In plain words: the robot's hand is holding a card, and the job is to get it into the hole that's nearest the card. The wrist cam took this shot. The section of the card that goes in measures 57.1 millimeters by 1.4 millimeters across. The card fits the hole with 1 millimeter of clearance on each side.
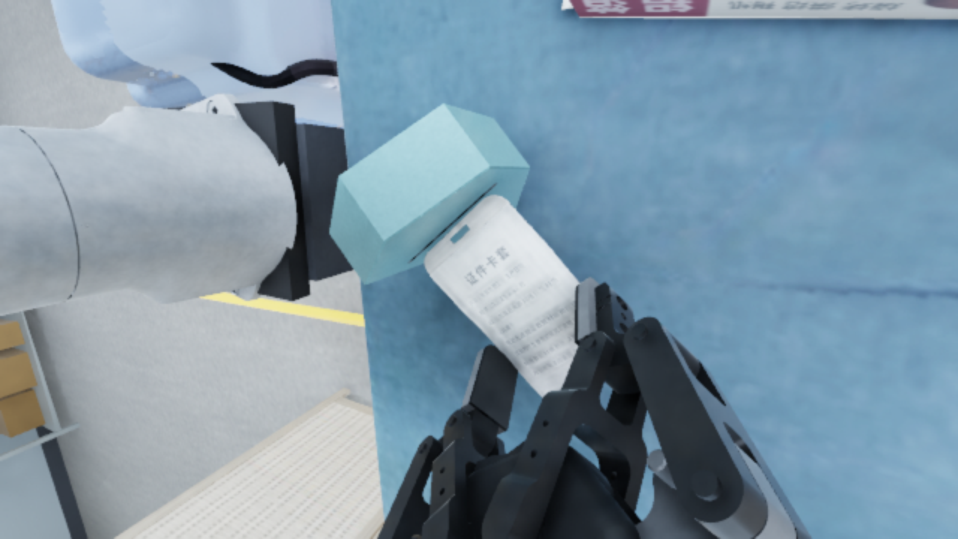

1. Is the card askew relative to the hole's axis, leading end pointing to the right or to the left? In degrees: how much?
Left, 6.8°
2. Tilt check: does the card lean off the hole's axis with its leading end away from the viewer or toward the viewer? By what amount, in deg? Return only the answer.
Toward, 8.5°
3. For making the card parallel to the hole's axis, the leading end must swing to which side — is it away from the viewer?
Yes
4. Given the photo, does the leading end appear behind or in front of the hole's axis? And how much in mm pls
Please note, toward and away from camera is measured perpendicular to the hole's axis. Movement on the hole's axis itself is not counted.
Unclear from this view: probably between 23.0 mm in front and 8.0 mm in front. I'd look again from closer, or from another side.
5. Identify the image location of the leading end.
(453, 227)
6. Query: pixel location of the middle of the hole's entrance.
(448, 226)
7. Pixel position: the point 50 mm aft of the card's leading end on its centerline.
(525, 307)
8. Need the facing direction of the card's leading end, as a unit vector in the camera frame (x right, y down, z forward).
[-0.67, -0.74, -0.06]
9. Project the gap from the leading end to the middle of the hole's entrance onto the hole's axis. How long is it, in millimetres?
3.8 mm
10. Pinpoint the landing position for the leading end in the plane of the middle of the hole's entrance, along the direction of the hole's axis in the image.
(448, 220)
